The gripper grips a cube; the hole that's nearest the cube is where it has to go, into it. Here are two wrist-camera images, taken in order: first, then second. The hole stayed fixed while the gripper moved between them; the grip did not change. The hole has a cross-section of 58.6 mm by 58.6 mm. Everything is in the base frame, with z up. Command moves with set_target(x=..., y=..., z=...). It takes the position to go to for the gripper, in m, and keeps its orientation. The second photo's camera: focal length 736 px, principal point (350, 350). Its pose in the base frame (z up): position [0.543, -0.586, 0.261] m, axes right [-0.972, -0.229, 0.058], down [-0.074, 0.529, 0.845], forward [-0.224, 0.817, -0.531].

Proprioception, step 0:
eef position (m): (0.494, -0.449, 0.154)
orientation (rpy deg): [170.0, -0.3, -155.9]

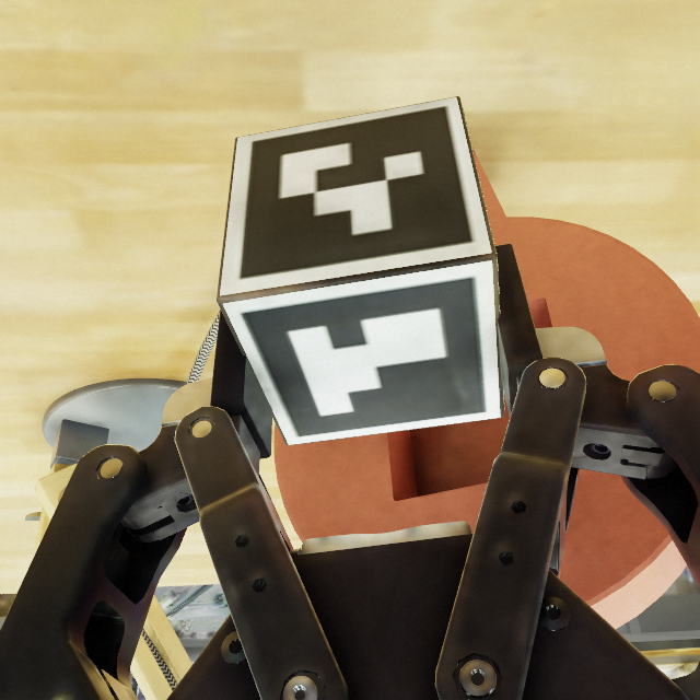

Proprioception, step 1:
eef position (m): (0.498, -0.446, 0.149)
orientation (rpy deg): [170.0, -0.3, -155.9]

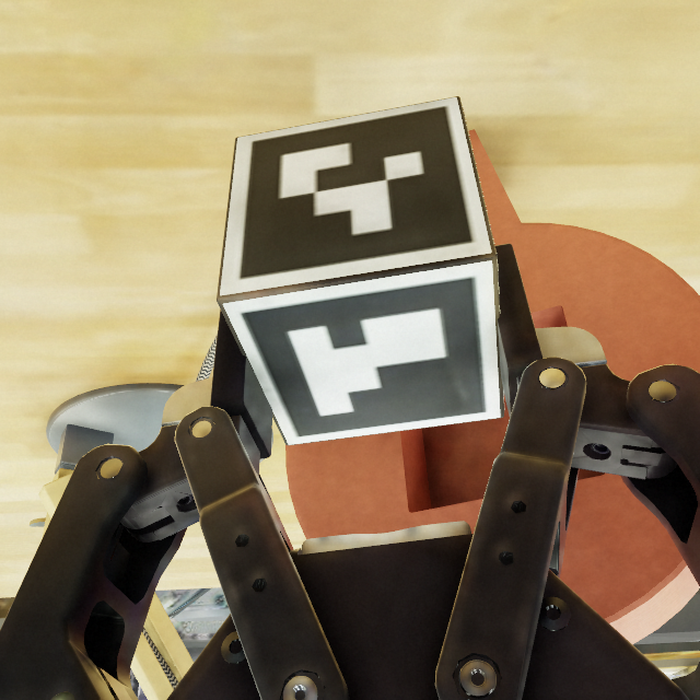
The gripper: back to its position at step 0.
set_target(x=0.494, y=-0.449, z=0.154)
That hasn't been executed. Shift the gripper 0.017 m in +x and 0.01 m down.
set_target(x=0.515, y=-0.446, z=0.139)
